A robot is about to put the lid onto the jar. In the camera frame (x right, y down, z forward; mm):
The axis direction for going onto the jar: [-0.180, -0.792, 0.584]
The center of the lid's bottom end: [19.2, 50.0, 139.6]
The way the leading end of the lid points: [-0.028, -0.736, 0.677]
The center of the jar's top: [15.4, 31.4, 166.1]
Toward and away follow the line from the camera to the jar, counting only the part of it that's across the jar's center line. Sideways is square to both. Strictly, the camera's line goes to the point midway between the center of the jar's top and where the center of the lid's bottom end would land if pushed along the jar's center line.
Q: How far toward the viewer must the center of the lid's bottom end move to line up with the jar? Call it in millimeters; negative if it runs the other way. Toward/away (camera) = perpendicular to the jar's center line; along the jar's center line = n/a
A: -10
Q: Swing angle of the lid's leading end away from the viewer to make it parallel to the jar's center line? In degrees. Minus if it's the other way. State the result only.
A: -8
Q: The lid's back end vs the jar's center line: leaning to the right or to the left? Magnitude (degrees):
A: Left, 7 degrees
